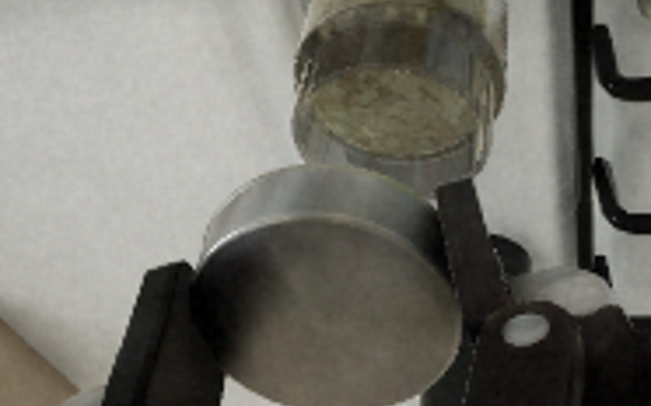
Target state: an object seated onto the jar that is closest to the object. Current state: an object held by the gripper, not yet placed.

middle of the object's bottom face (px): [331, 270]
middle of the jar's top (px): [389, 140]
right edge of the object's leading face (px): [462, 291]
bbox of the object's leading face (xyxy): [203, 160, 465, 362]
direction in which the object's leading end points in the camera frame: [0.14, -0.60, 0.79]
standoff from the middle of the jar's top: 30.2 mm
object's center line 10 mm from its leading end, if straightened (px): [322, 319]
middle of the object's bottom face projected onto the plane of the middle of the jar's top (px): [354, 144]
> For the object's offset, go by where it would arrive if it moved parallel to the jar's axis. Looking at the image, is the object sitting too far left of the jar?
Yes
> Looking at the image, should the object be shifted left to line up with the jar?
No
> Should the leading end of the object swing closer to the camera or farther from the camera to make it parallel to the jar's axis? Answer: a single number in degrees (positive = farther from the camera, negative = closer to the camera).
-14
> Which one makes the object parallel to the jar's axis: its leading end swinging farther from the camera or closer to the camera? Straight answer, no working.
closer
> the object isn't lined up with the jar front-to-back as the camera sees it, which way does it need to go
forward, toward the camera
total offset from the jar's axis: 7.2 mm
